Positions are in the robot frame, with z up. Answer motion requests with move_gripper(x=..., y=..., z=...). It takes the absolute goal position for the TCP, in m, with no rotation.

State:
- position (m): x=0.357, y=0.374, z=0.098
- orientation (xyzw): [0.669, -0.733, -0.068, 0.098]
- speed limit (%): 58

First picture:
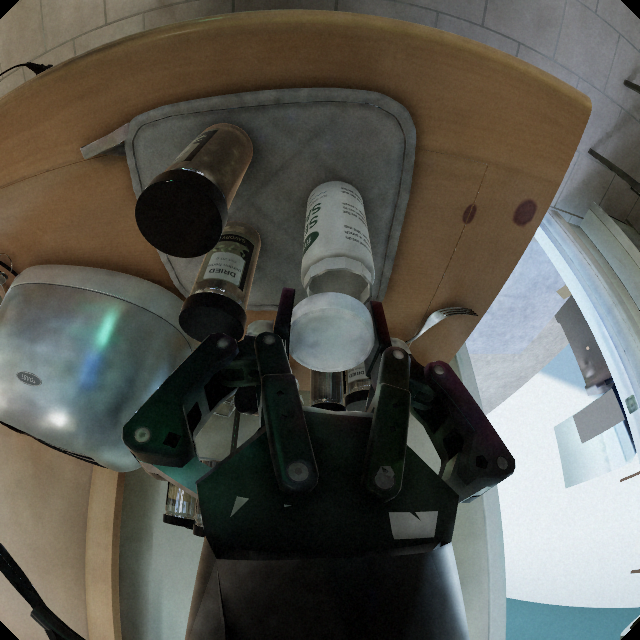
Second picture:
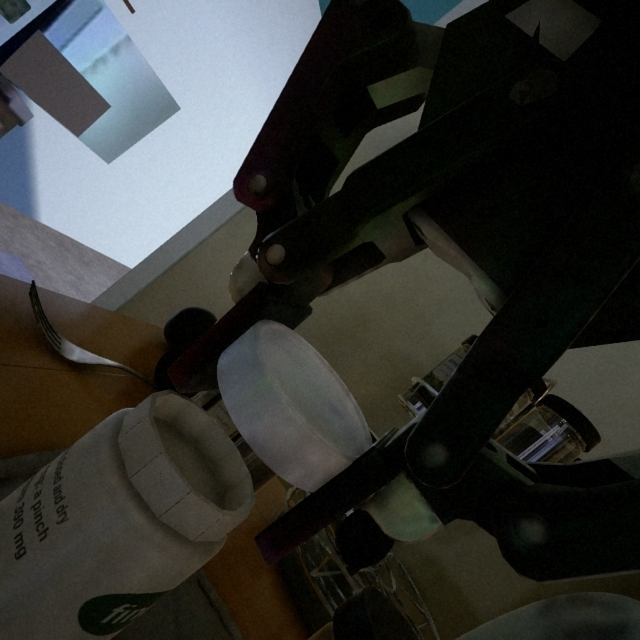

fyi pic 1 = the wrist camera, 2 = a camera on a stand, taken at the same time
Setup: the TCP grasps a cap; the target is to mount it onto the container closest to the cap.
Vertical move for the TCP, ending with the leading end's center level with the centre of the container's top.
move_gripper(x=0.357, y=0.374, z=0.080)
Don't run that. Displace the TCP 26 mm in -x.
move_gripper(x=0.331, y=0.374, z=0.098)
